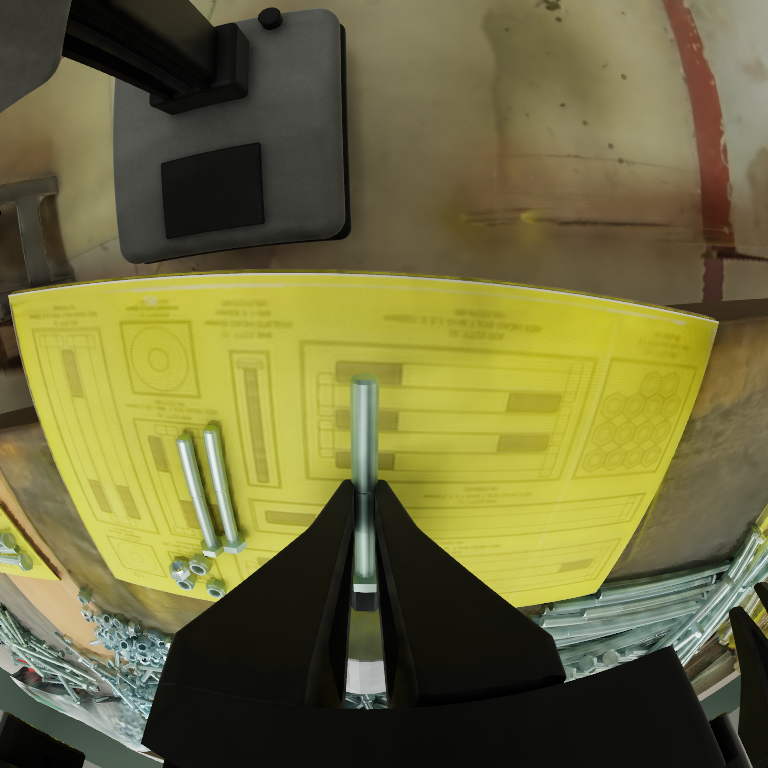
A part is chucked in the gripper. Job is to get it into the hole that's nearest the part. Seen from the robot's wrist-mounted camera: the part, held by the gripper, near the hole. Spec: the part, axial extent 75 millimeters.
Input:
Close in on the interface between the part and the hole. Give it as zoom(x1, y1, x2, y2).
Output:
zoom(240, 440, 480, 680)
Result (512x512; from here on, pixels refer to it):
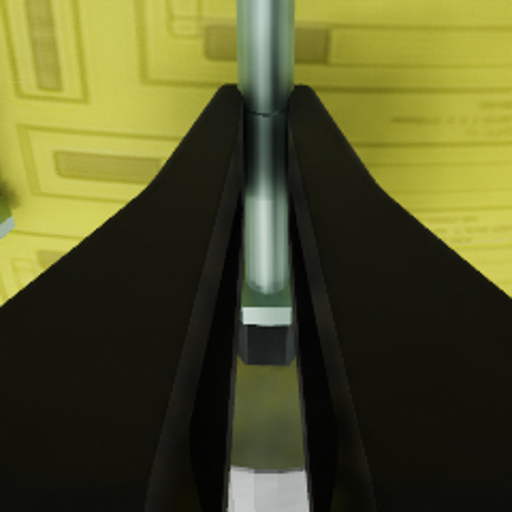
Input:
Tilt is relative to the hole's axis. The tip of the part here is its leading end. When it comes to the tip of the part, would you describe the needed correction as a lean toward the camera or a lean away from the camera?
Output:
Away
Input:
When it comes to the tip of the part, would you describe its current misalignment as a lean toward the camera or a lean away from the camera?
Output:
Toward
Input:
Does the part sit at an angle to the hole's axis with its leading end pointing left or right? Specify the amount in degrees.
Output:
1° right
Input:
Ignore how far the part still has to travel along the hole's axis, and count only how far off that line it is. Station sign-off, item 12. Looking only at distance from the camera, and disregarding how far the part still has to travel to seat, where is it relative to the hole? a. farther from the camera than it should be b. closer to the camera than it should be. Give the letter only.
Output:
b
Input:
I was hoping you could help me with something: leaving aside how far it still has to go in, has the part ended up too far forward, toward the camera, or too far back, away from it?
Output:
forward
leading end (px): x=267, y=298
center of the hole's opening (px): x=267, y=335
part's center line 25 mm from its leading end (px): x=266, y=190
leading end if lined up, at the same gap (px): x=268, y=273
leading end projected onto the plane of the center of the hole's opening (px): x=266, y=358
